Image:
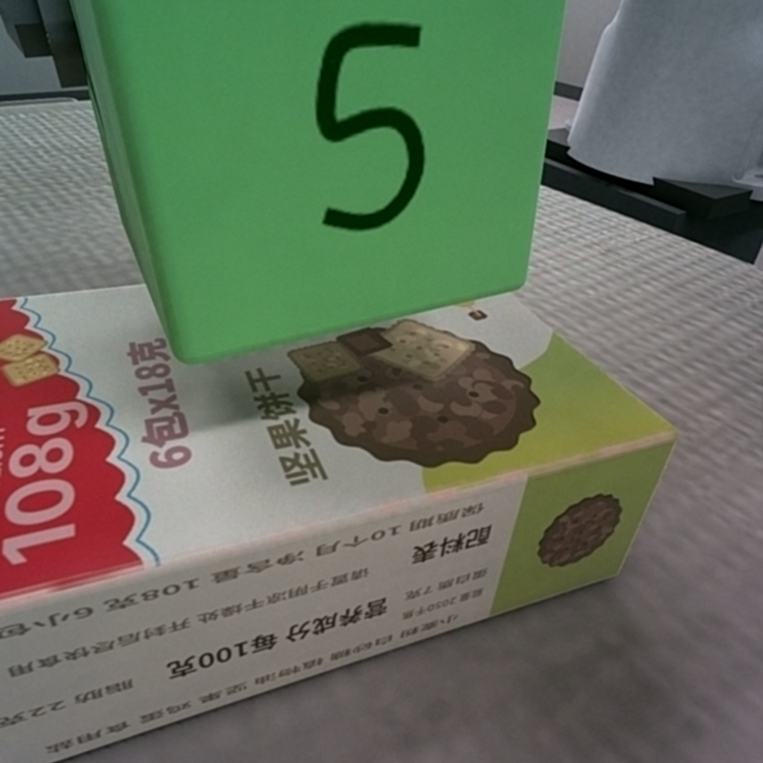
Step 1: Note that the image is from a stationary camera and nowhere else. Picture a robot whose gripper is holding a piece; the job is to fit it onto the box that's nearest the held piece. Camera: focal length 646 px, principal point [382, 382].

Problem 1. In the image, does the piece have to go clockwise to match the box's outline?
Yes.

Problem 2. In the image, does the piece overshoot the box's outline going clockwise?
No.

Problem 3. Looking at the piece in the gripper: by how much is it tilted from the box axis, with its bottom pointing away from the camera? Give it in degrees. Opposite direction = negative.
+1

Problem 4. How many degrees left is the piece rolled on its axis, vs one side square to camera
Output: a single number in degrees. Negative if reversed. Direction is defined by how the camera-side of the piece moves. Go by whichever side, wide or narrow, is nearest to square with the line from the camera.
-17

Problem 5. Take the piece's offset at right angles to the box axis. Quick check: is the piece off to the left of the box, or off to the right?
It's off to the right.

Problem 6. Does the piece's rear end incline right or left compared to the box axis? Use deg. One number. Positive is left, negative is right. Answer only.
+5

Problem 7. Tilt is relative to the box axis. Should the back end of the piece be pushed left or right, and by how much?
Right, 5°

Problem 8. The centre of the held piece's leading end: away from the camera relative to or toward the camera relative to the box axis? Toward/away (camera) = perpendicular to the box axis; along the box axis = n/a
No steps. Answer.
Away

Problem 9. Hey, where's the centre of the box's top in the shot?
[292, 361]

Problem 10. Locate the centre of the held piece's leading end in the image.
[308, 257]

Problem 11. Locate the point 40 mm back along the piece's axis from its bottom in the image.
[293, 62]

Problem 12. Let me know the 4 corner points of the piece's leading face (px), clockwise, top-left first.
[125, 228], [389, 186], [528, 292], [171, 376]

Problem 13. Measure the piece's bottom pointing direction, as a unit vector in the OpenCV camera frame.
[0.00, 0.81, 0.59]

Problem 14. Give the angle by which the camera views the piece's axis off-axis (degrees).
65 deg

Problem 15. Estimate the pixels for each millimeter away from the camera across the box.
2.3

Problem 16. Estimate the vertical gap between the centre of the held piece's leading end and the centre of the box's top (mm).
24 mm

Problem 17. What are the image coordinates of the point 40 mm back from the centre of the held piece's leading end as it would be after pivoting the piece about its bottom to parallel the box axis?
[310, 62]

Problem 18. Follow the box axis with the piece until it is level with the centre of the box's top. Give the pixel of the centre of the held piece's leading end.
[307, 346]
